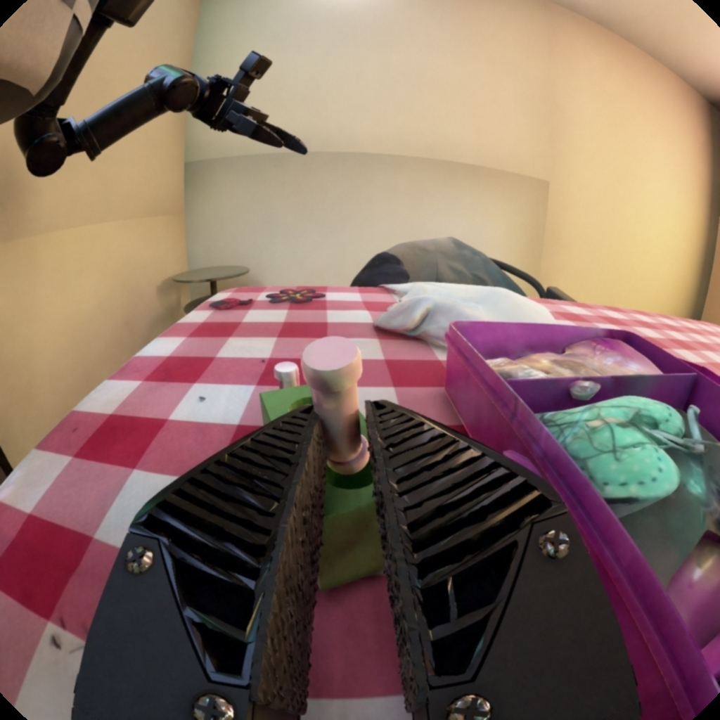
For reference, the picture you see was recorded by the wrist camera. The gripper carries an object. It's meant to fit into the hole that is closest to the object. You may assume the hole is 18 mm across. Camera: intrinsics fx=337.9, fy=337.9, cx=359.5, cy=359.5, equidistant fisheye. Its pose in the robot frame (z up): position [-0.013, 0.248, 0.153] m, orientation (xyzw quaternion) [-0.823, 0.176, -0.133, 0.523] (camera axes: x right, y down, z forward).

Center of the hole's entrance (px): (350, 467)
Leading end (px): (347, 458)
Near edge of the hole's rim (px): (349, 489)
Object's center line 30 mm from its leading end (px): (336, 384)
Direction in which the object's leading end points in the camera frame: [0.06, 0.76, 0.64]
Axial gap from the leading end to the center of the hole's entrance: 2.0 mm
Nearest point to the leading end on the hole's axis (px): (350, 462)
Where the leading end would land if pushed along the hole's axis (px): (347, 463)

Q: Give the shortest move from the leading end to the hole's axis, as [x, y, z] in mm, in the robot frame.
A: [0.0, -1.7, 0.0]

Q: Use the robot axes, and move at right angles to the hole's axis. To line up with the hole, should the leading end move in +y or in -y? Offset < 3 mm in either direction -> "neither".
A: neither

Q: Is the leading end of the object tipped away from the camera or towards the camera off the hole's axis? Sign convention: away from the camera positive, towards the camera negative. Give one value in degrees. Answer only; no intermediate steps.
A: 15.4

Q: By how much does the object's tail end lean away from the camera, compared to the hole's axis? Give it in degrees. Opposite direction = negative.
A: -15.4

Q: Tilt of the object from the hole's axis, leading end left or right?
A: Right

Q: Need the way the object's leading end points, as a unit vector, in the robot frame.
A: [0.20, 0.20, -0.96]

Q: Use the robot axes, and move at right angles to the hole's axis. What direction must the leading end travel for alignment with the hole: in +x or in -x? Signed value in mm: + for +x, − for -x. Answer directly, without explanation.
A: 0.0

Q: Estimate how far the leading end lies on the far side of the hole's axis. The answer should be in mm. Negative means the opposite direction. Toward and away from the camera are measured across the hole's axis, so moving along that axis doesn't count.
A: 1.6

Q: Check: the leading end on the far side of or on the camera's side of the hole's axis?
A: Far side
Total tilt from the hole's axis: 16.3°
